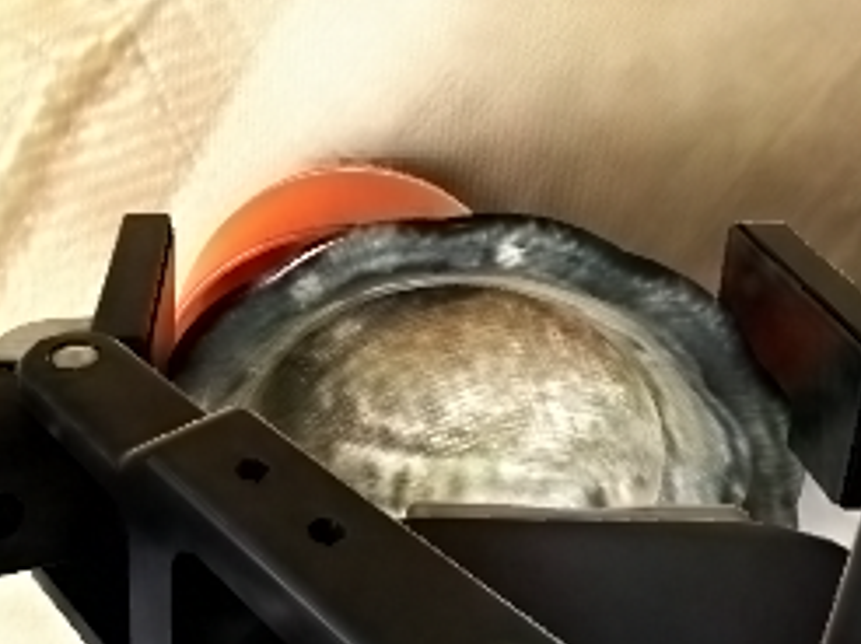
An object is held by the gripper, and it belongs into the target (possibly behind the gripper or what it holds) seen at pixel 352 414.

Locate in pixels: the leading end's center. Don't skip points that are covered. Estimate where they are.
x=440, y=405
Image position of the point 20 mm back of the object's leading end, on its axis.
x=453, y=485
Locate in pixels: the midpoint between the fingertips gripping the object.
x=433, y=247
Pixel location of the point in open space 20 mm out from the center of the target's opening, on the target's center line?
x=353, y=484
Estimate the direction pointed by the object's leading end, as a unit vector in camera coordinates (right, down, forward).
[0.09, -0.32, 0.94]
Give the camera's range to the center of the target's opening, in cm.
20.3 cm
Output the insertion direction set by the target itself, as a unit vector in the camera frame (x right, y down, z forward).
[0.10, -0.32, 0.94]
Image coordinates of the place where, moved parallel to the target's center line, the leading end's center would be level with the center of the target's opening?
x=432, y=352
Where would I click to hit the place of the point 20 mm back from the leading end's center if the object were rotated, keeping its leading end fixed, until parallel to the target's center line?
x=451, y=484
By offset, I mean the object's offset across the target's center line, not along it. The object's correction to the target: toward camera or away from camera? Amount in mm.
Away from camera, 12 mm.
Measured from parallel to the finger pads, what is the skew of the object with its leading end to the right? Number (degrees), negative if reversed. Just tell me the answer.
4
